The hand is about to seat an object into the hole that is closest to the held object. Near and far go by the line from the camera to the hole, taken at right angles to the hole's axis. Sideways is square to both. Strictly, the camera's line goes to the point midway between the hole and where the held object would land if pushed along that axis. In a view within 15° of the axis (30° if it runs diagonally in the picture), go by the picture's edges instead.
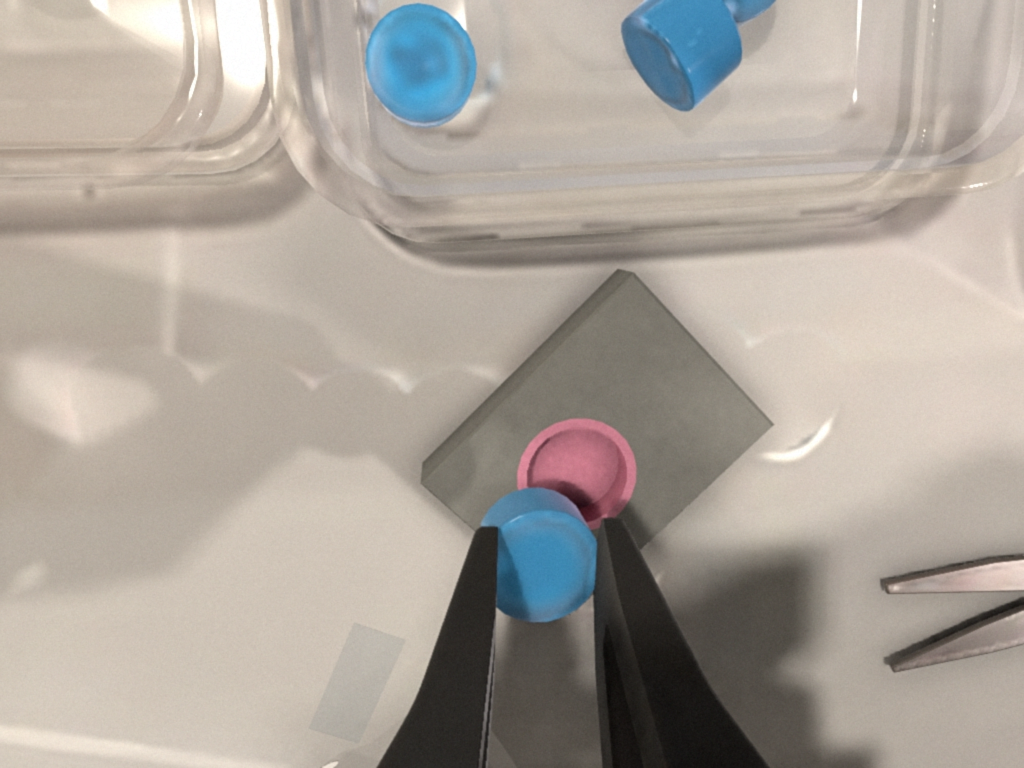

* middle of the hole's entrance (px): [577, 476]
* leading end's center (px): [531, 537]
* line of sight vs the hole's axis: 23°
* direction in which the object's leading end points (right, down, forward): [-0.11, -0.21, 0.97]
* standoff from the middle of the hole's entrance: 15 mm
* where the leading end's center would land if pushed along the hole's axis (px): [522, 503]
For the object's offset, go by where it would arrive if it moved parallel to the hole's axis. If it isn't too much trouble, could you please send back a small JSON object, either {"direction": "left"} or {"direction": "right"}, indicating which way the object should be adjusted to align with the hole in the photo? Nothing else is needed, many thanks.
{"direction": "right"}
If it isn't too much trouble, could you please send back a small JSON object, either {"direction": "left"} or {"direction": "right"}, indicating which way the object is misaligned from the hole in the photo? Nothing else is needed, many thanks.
{"direction": "left"}
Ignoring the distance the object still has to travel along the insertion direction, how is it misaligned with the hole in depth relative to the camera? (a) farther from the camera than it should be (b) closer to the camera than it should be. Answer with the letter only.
a
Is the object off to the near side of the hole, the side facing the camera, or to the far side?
far
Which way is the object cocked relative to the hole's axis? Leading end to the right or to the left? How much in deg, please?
left, 1°
